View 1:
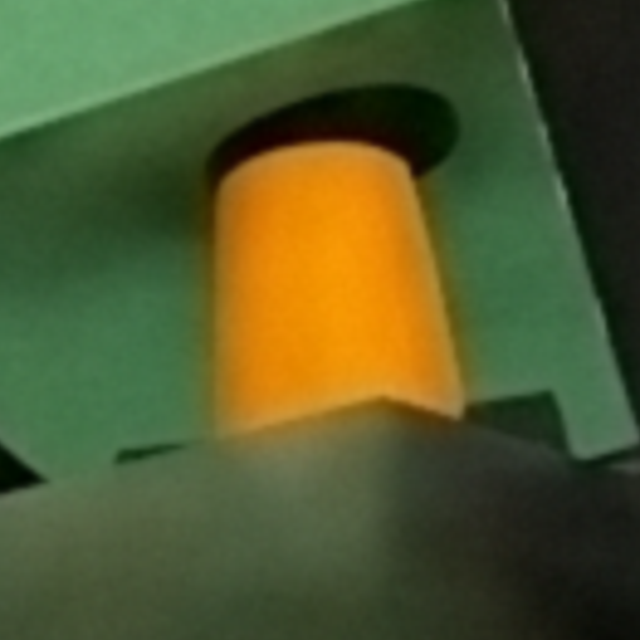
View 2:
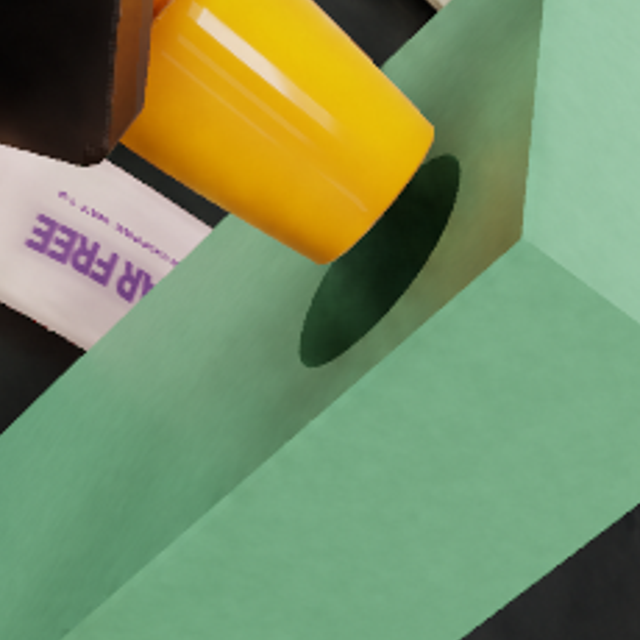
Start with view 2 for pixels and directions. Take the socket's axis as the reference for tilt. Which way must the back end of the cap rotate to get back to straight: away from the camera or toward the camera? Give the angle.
Toward the camera, 7.4°
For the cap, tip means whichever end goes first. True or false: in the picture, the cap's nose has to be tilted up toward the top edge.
True
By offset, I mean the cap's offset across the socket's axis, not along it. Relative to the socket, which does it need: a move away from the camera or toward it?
away
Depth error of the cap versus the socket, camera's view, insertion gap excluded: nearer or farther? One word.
nearer
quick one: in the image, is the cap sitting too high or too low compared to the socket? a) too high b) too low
a
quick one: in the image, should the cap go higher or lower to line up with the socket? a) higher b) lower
b
